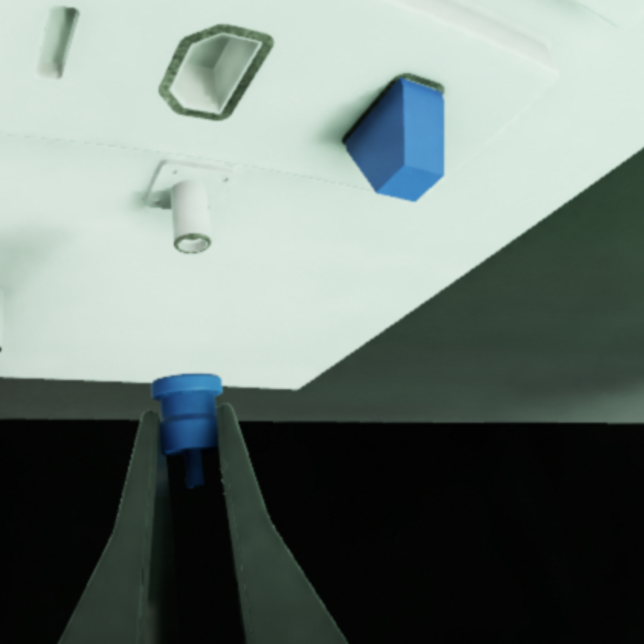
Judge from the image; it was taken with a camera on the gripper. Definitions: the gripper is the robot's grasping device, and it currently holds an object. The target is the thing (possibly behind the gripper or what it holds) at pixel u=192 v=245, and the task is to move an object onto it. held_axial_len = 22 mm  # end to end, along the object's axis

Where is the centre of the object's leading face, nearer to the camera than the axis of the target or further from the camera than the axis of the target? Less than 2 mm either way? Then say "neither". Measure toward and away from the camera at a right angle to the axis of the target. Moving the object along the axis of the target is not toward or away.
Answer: neither
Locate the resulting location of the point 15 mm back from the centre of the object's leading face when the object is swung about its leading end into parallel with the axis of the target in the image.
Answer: (190, 450)
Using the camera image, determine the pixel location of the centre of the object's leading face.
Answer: (185, 379)
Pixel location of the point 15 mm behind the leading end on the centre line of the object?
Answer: (192, 452)
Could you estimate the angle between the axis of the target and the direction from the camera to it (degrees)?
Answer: 60 degrees
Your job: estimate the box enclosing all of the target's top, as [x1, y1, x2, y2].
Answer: [173, 235, 211, 254]
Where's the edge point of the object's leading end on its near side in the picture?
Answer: (184, 372)
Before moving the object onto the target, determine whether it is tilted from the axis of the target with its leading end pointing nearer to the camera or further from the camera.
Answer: Nearer
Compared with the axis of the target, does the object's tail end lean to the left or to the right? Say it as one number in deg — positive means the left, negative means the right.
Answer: -1
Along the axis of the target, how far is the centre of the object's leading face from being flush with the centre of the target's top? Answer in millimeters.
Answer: 32 mm
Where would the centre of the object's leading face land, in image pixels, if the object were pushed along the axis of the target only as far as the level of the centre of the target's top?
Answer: (176, 245)
